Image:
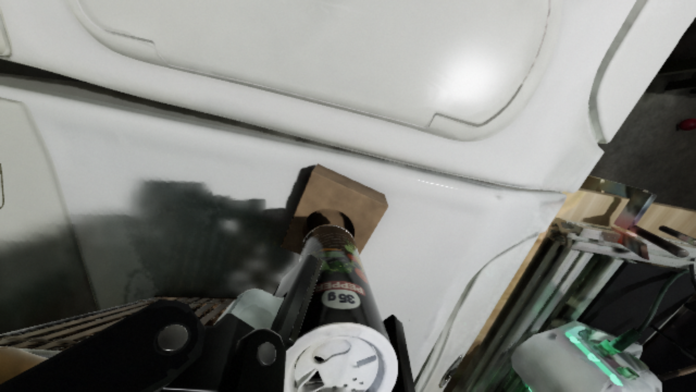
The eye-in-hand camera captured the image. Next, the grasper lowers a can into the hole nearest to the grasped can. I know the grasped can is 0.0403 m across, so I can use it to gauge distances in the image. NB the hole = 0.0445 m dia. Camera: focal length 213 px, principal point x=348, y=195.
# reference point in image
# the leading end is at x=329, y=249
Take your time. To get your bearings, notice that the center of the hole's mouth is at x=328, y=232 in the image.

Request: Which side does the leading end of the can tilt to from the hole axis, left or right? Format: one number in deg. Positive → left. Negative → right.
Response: 6
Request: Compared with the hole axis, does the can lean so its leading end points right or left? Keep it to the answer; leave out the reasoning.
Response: left
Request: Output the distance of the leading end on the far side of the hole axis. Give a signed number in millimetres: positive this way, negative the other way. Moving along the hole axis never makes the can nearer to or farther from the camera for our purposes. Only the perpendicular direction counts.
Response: -0.9
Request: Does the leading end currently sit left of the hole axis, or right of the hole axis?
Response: right
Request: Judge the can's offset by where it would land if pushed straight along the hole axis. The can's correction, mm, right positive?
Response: -3.3 mm
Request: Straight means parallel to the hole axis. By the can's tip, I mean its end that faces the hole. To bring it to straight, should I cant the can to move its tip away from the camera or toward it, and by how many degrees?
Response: Tip toward the camera, 11°
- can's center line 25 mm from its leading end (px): x=330, y=267
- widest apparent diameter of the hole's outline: 52 px
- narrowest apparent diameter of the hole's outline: 45 px
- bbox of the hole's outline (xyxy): [302, 208, 354, 254]
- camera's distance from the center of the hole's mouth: 18.4 cm
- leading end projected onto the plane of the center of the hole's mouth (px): x=332, y=232
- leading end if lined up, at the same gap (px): x=324, y=249
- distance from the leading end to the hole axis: 3.4 mm
